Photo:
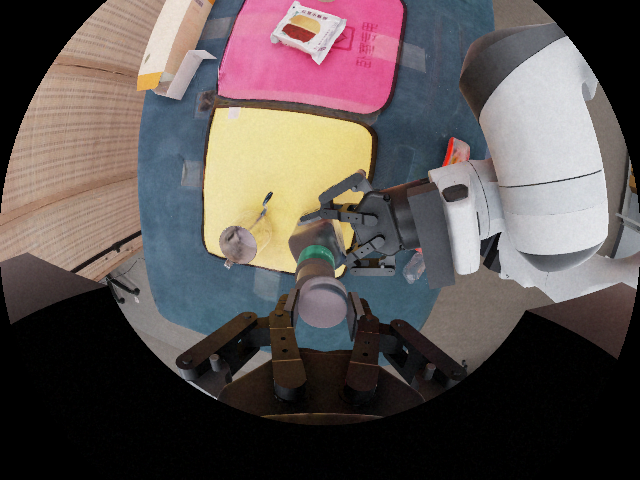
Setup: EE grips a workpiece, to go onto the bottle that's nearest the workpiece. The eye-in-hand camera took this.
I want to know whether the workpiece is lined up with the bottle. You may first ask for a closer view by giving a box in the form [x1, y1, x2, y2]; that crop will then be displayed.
[280, 220, 380, 320]
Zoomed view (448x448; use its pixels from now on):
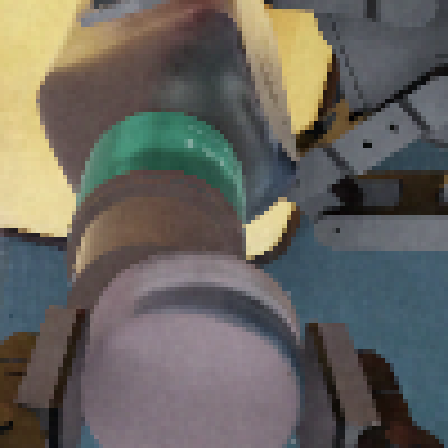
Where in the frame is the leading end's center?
[193, 339]
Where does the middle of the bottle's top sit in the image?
[149, 316]
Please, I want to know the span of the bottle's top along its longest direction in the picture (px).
167 px
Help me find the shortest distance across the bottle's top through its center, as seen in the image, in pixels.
136 px
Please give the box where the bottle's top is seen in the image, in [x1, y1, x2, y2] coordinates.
[66, 244, 233, 381]
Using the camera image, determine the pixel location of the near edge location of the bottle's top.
[155, 244]
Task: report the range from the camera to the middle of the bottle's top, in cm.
18.8 cm
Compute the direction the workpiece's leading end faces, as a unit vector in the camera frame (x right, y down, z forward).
[0.03, -0.34, 0.94]
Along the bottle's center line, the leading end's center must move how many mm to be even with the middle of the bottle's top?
3 mm
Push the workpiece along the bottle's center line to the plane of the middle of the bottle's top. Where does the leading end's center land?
[194, 329]
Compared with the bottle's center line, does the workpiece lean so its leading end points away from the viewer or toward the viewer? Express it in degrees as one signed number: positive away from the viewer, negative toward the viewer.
1.4
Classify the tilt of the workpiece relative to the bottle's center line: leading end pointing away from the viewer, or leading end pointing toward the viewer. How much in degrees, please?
away, 1.4°
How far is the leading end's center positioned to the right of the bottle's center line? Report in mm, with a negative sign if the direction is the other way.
9
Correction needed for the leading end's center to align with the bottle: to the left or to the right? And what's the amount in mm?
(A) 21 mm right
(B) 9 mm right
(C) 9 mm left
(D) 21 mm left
C
